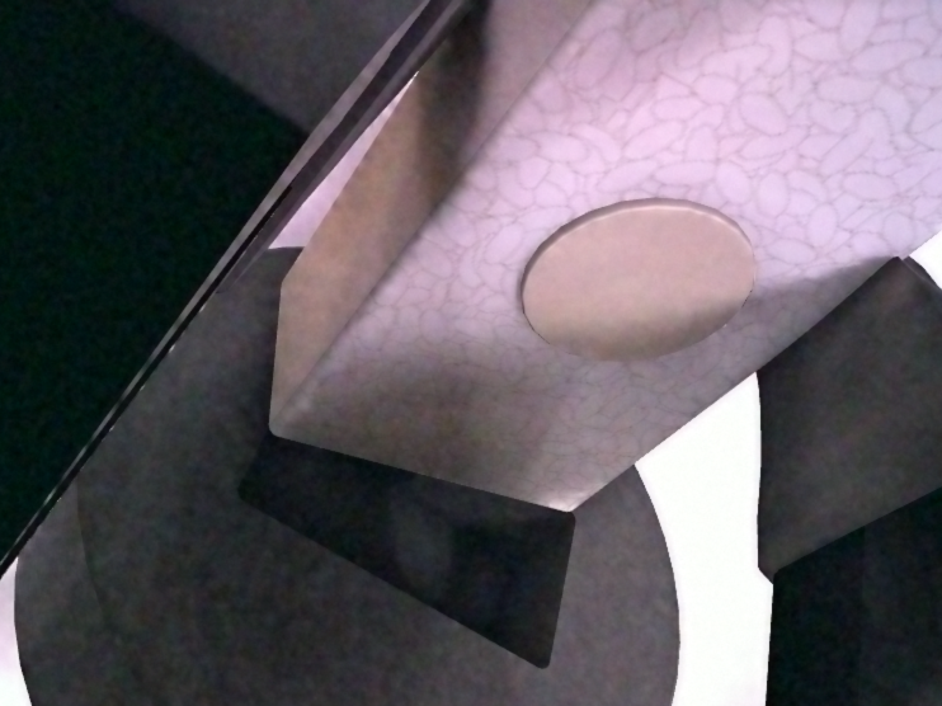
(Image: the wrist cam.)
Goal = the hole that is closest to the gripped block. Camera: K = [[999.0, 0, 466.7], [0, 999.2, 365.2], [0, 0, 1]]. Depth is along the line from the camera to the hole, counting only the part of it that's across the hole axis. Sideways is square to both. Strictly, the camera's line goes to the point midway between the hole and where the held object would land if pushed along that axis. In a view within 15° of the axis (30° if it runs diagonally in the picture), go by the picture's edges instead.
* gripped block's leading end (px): x=426, y=401
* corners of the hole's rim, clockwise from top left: x=309, y=350, x=577, y=514, x=547, y=673, x=233, y=495
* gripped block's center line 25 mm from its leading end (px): x=555, y=264
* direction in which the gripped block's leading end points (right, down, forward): [-0.51, 0.54, 0.67]
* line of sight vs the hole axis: 42°
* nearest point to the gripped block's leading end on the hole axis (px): x=451, y=481
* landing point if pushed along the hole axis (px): x=401, y=427
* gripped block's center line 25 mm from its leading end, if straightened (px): x=558, y=262
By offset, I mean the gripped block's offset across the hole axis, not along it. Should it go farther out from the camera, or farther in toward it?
Farther in toward the camera, 5.8 mm.
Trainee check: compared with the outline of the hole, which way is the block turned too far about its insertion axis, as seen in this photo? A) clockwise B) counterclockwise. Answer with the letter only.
B
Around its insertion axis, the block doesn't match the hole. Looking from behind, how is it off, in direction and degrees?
Counter-clockwise by 19°
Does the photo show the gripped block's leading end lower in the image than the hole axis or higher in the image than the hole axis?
higher
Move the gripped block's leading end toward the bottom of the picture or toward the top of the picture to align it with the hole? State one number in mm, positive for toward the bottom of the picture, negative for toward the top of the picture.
8.0
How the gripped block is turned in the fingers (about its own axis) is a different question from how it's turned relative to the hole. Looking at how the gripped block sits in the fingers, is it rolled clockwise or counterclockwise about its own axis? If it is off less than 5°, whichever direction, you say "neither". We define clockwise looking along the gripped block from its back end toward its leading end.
counterclockwise
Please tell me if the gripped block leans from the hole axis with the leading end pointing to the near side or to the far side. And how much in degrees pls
1° to the far side
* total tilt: 1°
